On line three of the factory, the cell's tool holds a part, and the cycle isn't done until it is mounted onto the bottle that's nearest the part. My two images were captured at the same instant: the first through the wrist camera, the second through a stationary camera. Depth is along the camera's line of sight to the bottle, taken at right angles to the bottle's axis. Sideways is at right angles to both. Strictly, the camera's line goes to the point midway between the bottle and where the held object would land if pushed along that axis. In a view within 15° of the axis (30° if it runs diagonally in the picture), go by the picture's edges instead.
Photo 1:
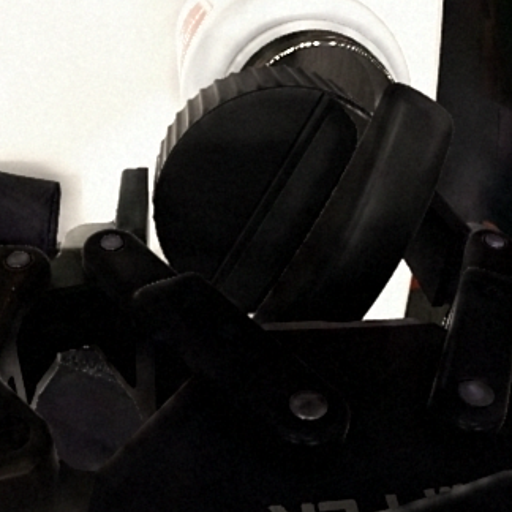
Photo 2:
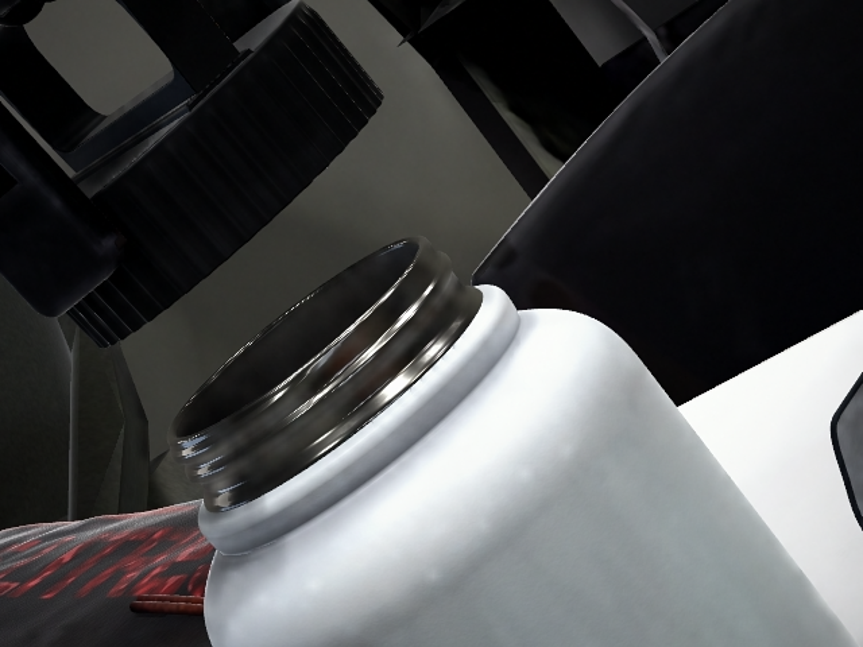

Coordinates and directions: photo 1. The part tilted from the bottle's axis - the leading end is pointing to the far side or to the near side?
Near side
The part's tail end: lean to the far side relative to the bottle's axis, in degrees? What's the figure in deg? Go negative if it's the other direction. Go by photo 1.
4
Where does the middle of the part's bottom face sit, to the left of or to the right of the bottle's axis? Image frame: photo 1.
Left
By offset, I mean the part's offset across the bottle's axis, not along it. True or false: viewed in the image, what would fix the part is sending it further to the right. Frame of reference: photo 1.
True
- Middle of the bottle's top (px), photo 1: [323, 127]
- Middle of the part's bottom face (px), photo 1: [269, 175]
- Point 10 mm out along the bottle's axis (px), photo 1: [330, 136]
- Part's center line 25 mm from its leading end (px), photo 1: [285, 216]
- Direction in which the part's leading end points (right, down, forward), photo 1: [-0.02, -0.48, 0.88]
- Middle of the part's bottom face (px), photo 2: [242, 221]
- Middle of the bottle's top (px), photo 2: [294, 336]
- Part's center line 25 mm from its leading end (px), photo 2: [148, 117]
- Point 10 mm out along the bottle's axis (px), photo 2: [259, 291]
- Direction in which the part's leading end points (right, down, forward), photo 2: [0.66, 0.73, 0.16]
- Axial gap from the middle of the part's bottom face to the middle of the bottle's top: 18.7 mm
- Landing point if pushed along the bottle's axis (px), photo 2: [306, 302]
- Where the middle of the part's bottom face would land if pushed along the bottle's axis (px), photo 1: [261, 155]
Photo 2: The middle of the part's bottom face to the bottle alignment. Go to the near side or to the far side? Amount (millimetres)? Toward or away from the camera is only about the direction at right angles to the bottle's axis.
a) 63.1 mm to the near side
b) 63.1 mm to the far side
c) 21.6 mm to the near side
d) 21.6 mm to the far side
c
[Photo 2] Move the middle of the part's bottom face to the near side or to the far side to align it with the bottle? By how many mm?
21.6 mm to the near side
